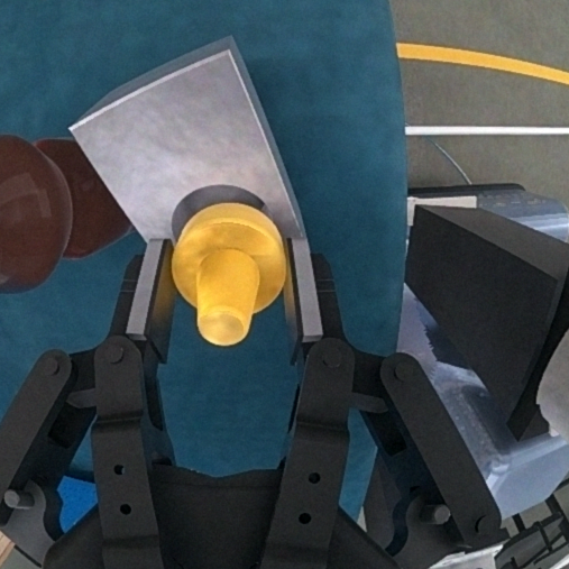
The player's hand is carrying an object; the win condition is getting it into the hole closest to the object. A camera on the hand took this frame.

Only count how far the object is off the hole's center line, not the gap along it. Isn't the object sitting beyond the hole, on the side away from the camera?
Yes
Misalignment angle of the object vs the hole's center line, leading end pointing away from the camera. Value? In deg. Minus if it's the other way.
+15
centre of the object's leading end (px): (230, 250)
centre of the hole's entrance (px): (222, 228)
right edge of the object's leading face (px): (281, 253)
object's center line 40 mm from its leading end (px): (224, 317)
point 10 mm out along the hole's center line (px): (221, 245)
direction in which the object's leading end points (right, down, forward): [0.01, -0.39, 0.92]
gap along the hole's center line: 0.0080 m
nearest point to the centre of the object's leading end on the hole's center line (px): (221, 242)
